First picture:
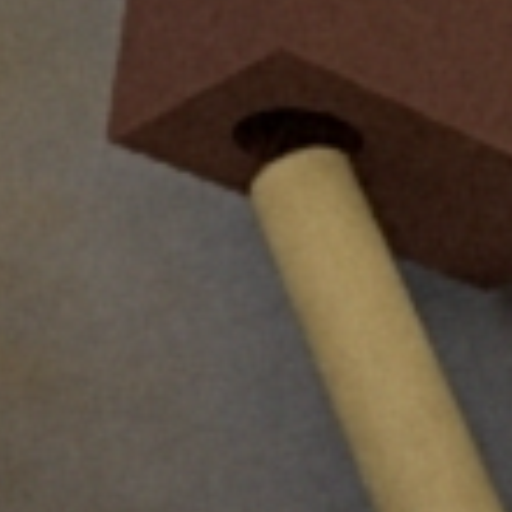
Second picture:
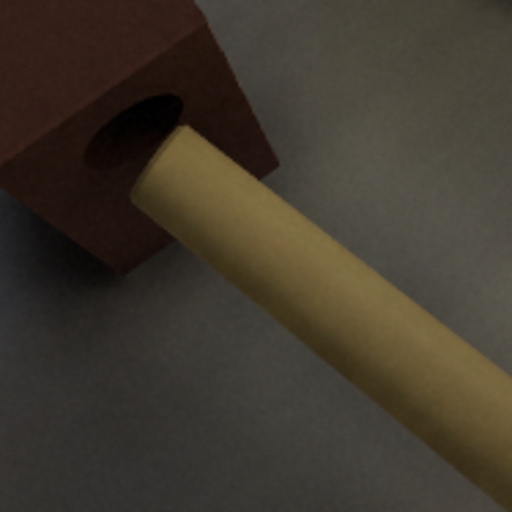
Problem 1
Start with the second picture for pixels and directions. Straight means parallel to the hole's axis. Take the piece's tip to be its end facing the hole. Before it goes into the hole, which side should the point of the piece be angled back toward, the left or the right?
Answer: It should be angled back toward the right.

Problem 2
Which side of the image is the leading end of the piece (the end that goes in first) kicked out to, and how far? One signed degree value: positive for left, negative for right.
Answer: 19.6°

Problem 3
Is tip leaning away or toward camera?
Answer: toward

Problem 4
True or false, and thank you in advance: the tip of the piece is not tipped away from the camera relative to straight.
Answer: True
